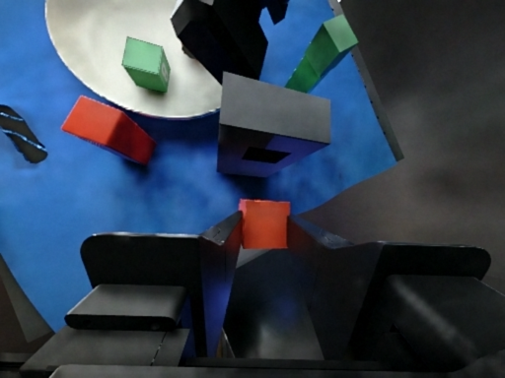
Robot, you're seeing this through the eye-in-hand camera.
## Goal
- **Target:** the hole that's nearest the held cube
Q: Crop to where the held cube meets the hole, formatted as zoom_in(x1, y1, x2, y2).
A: zoom_in(190, 120, 360, 290)
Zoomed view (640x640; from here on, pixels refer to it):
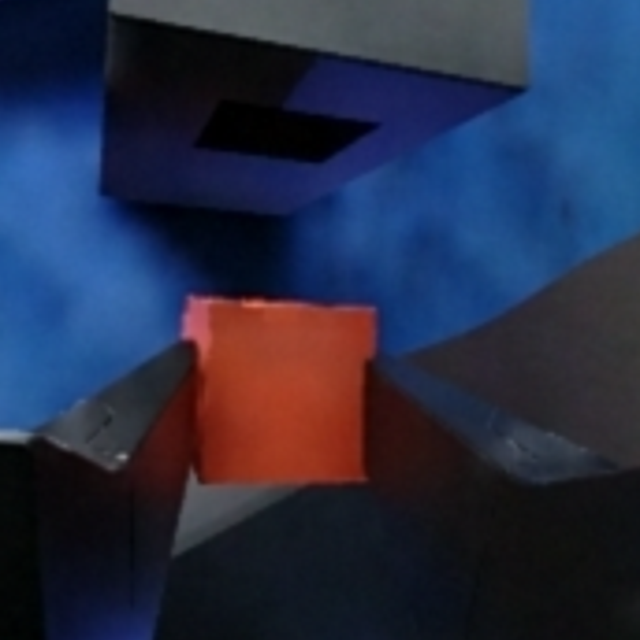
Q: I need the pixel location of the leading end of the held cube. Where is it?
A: (272, 302)
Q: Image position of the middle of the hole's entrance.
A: (279, 136)
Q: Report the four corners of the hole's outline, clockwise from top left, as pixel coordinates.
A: (221, 99), (383, 124), (321, 164), (191, 147)
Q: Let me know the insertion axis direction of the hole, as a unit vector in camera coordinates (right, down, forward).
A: [0.05, -0.99, 0.11]
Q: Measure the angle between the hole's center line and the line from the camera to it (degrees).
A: 70.8
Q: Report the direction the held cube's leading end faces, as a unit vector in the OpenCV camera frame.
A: [0.06, -1.00, 0.06]
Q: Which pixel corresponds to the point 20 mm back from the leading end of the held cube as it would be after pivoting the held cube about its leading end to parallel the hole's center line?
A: (268, 406)
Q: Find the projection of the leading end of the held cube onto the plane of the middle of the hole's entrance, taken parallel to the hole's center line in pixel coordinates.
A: (279, 136)
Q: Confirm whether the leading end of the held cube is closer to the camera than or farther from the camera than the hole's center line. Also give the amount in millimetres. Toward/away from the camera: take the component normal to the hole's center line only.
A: Hard to tell from this view: somewhere between 4.0 mm closer and 6.0 mm farther. A closer look or another angle would help.
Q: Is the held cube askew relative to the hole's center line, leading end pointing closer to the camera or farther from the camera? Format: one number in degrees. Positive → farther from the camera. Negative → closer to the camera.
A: -3.1
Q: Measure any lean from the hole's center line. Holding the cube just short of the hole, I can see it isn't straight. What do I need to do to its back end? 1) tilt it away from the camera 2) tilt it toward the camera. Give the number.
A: 2
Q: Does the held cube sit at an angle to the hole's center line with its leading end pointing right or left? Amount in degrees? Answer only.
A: 0.6 deg right
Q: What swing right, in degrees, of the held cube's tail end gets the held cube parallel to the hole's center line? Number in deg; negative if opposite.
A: 0.6
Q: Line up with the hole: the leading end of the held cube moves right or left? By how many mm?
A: 0.2 mm left
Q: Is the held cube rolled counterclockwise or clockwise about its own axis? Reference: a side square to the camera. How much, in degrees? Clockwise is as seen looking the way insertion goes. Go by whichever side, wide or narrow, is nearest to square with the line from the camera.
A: 17.2 deg clockwise
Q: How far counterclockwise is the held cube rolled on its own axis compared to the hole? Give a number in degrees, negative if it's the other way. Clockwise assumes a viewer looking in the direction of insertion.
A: 1.2
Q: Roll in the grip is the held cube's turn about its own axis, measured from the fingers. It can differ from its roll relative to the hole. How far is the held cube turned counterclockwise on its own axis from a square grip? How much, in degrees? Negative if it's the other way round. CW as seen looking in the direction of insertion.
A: -12.2
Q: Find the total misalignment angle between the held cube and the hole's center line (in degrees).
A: 3.2
